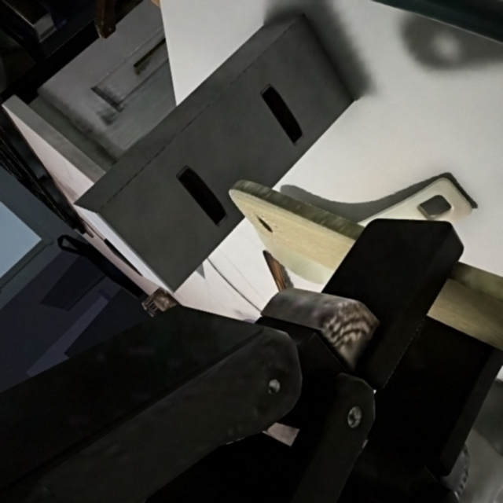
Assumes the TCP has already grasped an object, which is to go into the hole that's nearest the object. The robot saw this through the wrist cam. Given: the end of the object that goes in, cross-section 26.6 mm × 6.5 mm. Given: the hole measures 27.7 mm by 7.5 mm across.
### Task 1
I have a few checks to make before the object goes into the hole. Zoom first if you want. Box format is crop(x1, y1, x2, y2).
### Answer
crop(120, 50, 390, 320)
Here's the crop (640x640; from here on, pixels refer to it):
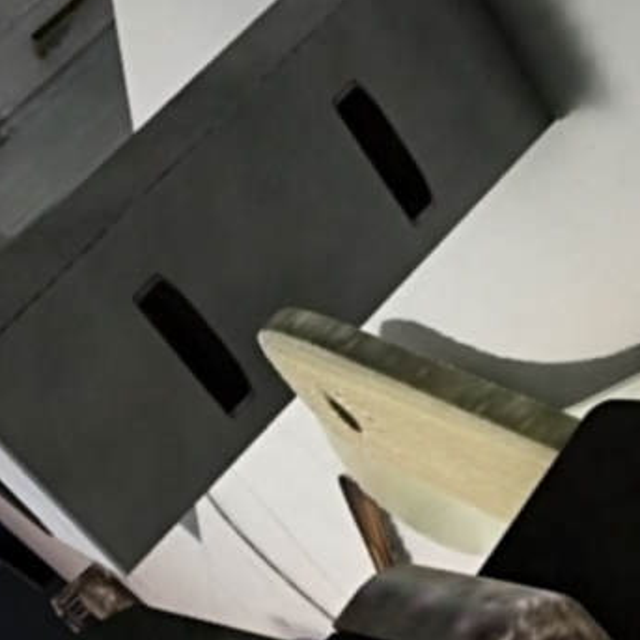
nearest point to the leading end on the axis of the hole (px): [280, 361]
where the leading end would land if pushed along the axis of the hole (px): [210, 349]
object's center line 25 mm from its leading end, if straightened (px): [381, 382]
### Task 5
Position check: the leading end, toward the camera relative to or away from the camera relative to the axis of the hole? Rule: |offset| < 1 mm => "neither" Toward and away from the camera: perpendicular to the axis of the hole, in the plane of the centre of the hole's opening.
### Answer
away
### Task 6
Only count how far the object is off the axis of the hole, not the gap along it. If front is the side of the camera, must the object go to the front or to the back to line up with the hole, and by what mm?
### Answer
To the front, 2.7 mm.
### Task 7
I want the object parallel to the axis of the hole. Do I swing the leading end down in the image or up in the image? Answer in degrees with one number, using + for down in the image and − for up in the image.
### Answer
5
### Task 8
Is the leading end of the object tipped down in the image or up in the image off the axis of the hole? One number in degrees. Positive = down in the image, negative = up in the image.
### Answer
-5
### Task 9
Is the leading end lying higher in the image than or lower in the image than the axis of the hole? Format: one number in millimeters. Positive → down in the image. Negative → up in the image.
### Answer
0.2
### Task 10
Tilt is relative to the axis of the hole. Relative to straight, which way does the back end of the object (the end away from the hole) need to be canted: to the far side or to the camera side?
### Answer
Far side
